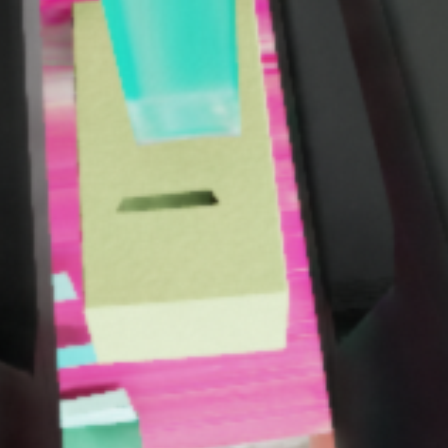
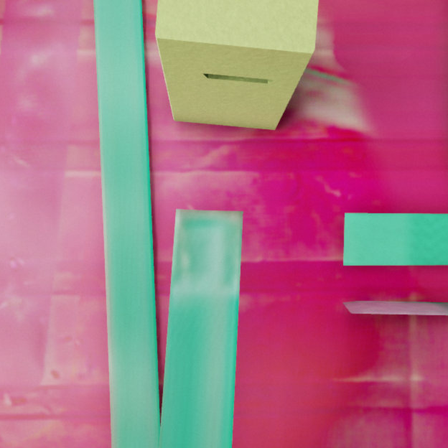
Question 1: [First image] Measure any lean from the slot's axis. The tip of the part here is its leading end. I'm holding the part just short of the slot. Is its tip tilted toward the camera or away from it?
Away from the camera.
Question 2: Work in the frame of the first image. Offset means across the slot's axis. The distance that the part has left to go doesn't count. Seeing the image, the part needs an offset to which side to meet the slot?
The left
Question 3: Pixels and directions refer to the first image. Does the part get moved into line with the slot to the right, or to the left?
left
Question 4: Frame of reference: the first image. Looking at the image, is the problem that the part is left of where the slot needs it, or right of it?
It's right of it.
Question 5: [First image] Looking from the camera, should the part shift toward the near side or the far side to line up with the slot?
Far side
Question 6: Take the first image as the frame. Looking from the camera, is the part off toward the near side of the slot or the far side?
Near side
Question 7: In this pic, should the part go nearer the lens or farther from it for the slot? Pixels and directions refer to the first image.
Farther
